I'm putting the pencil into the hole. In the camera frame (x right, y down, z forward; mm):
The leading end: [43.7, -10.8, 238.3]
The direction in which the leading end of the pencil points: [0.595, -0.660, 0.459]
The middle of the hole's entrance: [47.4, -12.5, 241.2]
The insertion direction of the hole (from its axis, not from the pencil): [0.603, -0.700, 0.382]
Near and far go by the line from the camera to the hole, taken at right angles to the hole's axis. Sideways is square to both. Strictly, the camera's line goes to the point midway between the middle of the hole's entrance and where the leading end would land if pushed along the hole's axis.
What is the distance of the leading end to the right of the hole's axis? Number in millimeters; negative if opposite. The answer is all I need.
-2
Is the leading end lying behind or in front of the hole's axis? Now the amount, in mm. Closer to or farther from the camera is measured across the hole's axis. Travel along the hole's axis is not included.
2 mm in front
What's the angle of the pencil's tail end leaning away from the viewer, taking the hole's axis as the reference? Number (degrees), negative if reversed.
-5
